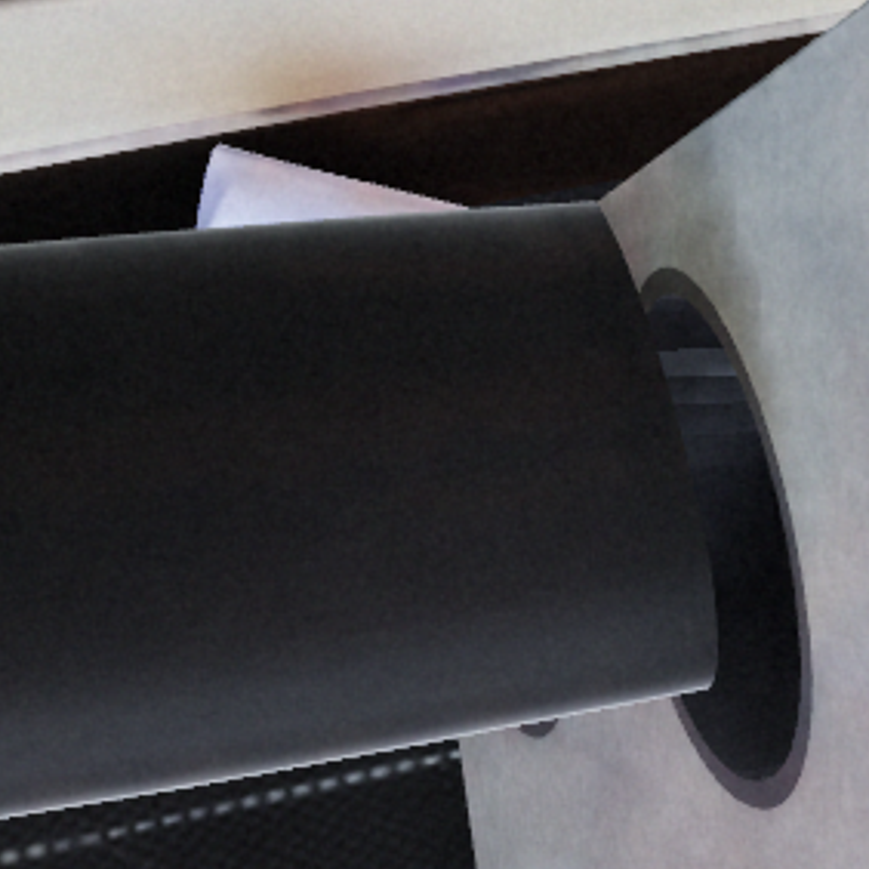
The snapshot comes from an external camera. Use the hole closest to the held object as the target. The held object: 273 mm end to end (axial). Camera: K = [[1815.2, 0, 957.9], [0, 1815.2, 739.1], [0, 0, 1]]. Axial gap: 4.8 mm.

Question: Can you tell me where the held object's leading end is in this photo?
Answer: (658, 445)
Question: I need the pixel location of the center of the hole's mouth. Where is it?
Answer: (707, 537)
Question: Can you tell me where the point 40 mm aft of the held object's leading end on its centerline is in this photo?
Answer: (174, 512)
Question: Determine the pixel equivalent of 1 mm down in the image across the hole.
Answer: 11.1
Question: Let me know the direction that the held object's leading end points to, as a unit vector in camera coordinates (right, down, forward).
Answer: [0.94, -0.18, 0.29]
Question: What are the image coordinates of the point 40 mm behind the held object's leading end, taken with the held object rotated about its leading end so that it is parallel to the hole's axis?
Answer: (172, 473)
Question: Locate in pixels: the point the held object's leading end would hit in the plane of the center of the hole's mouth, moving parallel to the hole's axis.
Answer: (708, 442)
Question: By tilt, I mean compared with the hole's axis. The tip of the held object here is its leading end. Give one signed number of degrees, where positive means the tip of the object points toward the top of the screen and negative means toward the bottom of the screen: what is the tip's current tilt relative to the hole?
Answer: 4
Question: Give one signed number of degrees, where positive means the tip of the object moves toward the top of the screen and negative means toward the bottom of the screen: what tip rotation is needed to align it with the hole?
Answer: -4
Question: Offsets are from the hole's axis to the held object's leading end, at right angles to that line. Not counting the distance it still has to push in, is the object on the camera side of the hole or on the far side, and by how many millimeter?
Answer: On the camera side, 2.2 mm.
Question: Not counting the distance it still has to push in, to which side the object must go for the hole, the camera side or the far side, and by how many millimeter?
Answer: To the far side, 2.2 mm.
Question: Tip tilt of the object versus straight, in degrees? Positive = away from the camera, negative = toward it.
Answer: -14°
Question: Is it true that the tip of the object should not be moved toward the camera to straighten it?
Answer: Yes
